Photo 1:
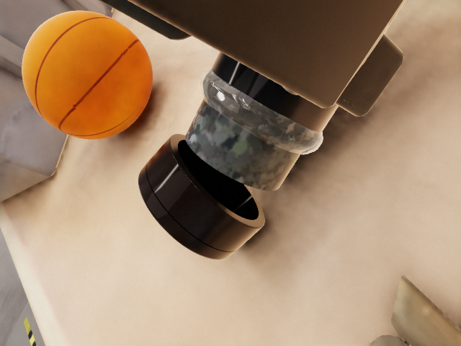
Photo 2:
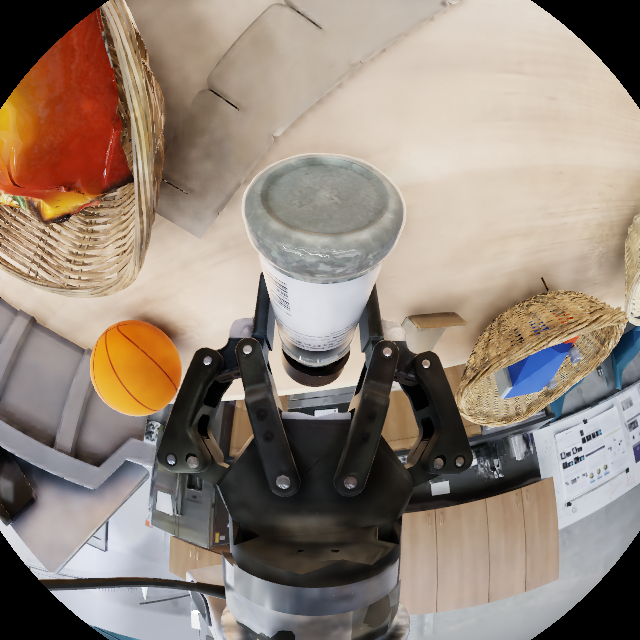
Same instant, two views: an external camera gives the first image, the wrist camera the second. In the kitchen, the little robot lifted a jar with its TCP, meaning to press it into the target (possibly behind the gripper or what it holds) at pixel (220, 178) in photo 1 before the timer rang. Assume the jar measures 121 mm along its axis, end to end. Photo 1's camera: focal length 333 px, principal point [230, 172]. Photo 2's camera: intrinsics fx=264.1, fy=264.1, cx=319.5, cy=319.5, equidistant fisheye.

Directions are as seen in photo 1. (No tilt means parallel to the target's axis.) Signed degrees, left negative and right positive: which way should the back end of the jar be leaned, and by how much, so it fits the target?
+14°
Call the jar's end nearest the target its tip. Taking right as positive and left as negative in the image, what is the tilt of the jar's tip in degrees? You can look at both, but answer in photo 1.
14°
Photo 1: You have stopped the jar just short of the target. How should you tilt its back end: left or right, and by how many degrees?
Right, 14°
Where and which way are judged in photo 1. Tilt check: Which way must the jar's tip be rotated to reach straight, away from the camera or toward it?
The tip must be rotated 5° toward the camera.
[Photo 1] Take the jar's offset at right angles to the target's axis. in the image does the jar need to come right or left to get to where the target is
right
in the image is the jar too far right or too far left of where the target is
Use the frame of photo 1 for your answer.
too far left
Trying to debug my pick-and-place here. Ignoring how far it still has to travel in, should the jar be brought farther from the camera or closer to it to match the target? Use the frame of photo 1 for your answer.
Closer
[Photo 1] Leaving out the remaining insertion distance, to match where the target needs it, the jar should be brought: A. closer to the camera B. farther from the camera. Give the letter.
A
